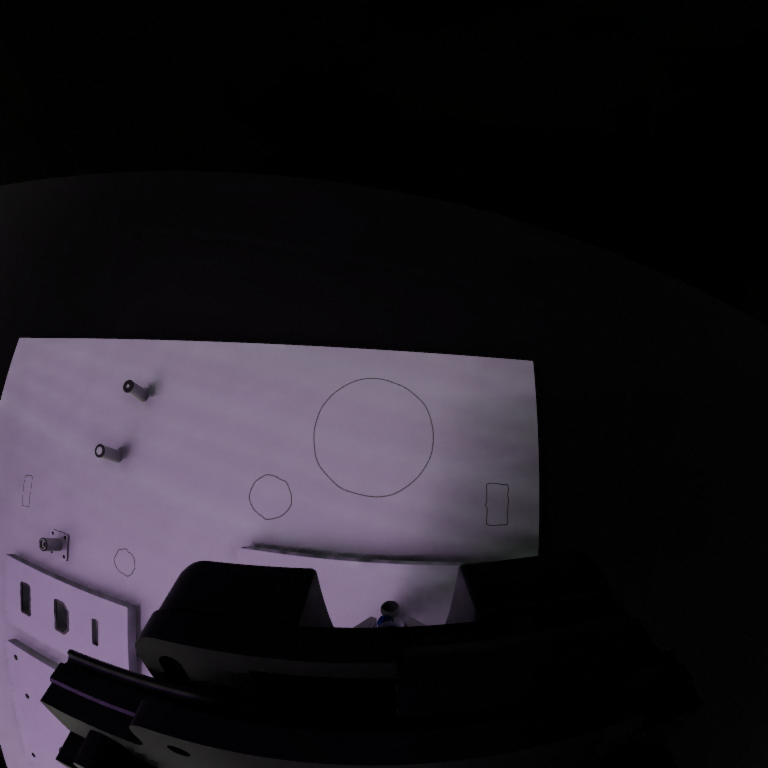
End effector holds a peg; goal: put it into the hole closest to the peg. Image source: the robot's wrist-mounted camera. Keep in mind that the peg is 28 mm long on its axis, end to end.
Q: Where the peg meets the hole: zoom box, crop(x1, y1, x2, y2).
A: crop(330, 580, 430, 680)
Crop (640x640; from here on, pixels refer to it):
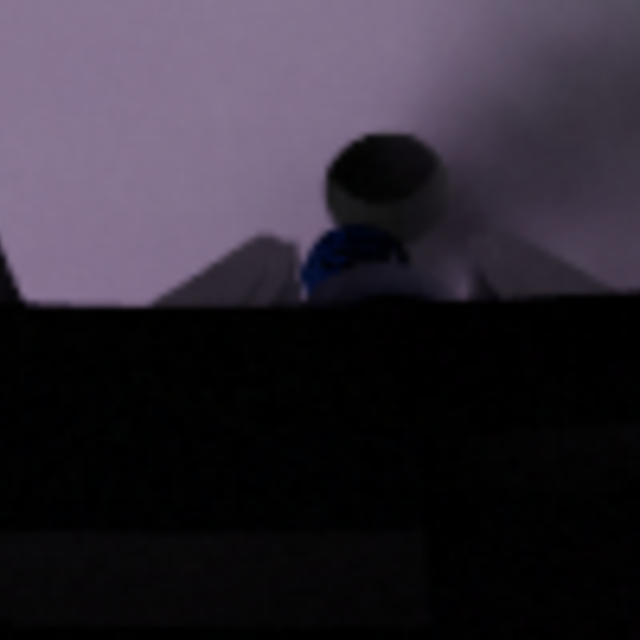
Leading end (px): [355, 272]
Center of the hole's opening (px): [387, 190]
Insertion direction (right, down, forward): [-0.02, 0.33, 0.94]
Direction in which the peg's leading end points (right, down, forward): [-0.07, 0.34, 0.94]
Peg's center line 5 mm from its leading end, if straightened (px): [357, 290]
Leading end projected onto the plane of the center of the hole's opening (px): [355, 265]
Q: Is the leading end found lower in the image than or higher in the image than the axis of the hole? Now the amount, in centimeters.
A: 0.59 cm lower
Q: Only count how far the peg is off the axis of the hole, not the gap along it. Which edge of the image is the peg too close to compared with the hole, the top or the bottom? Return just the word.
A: bottom
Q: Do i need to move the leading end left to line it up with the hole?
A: No
